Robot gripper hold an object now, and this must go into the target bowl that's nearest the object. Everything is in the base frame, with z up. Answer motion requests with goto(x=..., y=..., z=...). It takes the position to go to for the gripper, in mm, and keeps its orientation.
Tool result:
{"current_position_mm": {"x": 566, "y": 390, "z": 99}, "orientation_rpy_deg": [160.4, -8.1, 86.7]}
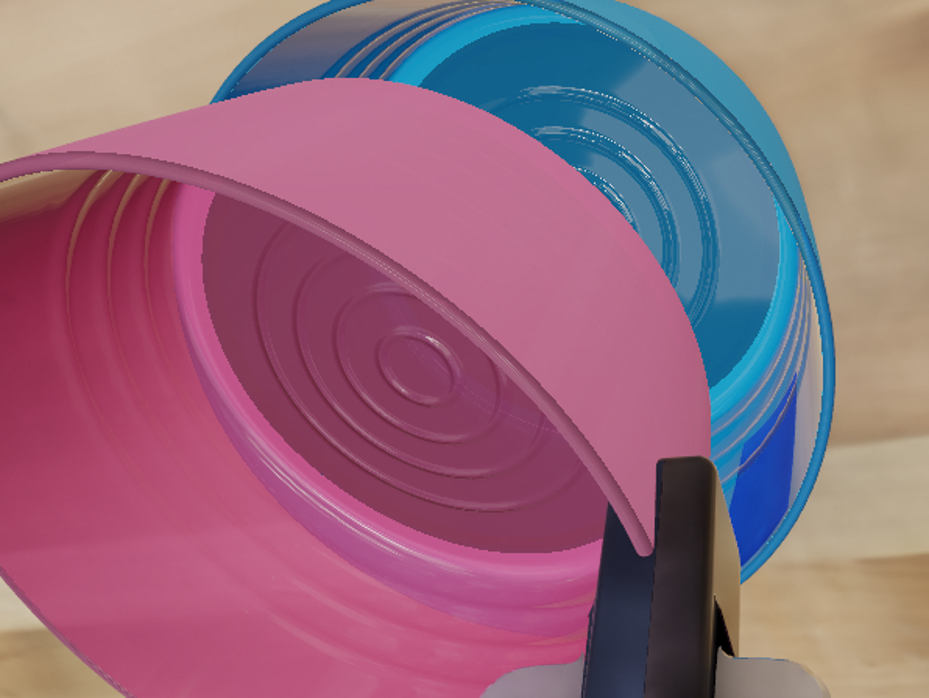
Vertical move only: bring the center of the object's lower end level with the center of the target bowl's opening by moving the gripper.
goto(x=566, y=390, z=87)
